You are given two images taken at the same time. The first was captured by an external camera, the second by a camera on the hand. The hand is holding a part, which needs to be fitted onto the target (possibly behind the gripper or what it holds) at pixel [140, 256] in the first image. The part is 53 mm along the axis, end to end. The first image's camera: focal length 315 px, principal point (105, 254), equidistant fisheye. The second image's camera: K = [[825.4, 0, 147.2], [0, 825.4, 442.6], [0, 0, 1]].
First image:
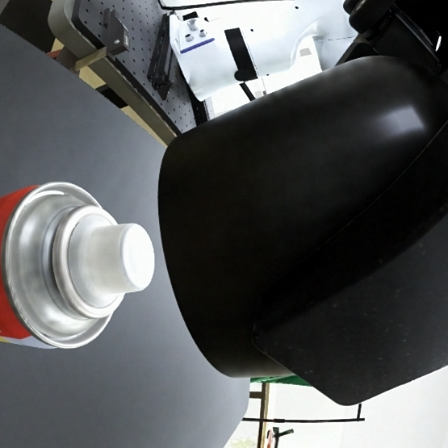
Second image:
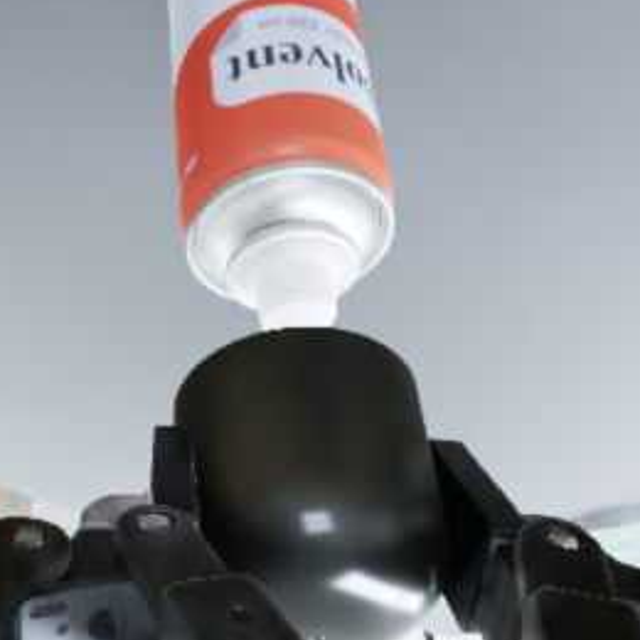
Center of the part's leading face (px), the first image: (233, 250)
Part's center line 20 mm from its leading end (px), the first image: (324, 226)
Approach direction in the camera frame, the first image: [-0.81, 0.10, 0.58]
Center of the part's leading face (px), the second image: (293, 412)
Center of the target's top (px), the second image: (298, 321)
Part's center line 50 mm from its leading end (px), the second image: (315, 625)
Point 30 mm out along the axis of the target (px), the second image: (313, 436)
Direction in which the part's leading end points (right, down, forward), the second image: [0.03, -0.79, 0.61]
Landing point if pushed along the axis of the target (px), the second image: (281, 315)
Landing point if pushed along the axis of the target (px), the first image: (131, 261)

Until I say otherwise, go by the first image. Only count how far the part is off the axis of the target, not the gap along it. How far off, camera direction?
4.7 mm too close to the camera.

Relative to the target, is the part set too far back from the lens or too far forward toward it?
Too far forward toward the lens, 4.7 mm.

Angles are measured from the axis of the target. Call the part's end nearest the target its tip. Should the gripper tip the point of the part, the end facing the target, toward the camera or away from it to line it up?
Toward the camera

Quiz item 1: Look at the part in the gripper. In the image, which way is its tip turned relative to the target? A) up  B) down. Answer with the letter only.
B
